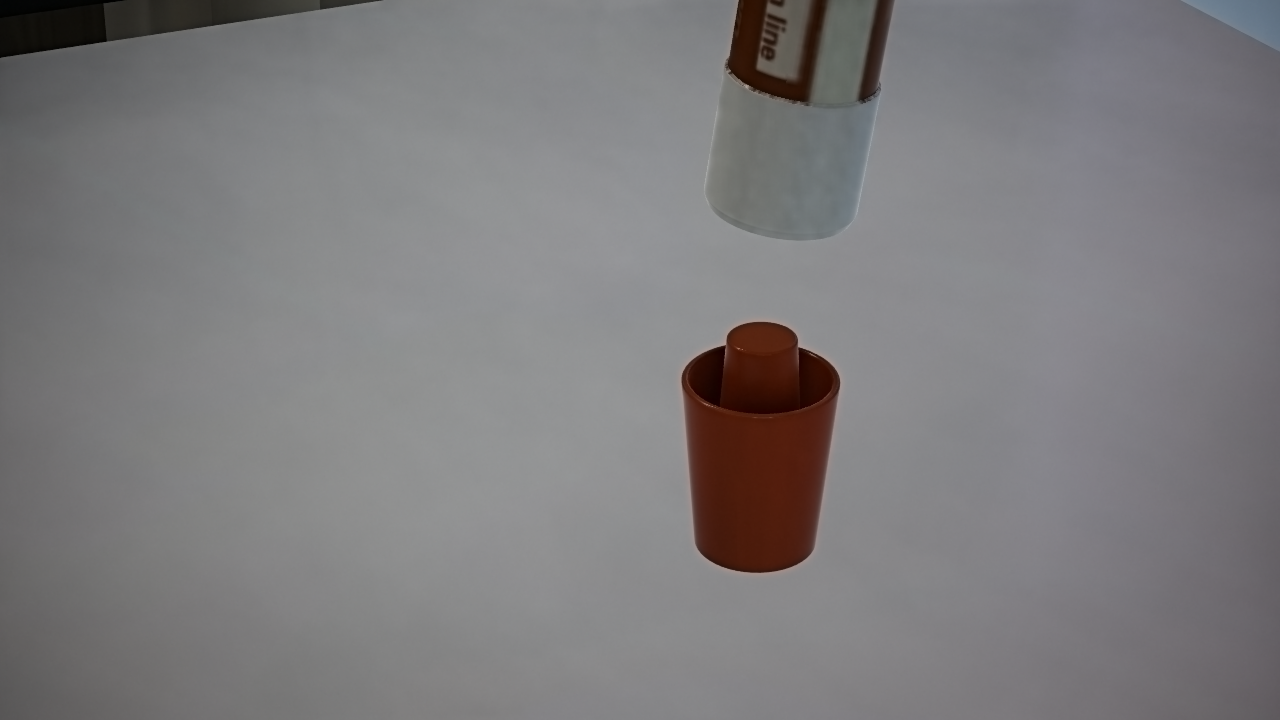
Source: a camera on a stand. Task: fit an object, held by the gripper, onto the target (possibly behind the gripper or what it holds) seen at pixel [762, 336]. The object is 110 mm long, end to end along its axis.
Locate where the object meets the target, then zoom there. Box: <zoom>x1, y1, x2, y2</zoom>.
<zoom>550, 0, 1030, 480</zoom>
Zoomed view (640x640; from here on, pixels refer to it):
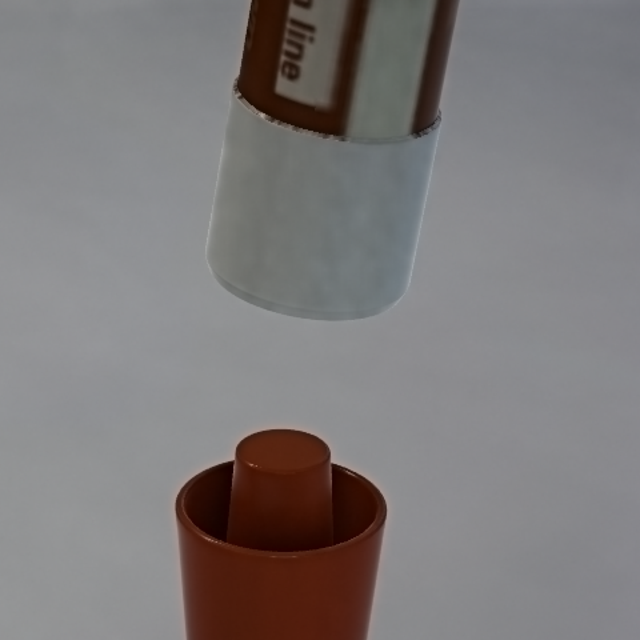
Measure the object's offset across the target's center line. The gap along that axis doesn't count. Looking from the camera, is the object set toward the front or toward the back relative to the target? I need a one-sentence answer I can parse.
It is set toward the front.
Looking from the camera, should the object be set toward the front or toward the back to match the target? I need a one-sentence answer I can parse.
It should be set toward the back.
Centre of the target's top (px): [282, 449]
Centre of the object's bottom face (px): [305, 278]
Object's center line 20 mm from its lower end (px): [343, 62]
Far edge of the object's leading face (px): [306, 236]
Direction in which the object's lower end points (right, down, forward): [-0.13, 0.87, 0.47]
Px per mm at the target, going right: 11.3
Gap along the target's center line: 17 mm
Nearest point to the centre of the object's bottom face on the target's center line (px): [288, 273]
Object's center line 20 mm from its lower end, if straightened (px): [312, 59]
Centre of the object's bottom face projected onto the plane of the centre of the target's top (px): [299, 454]
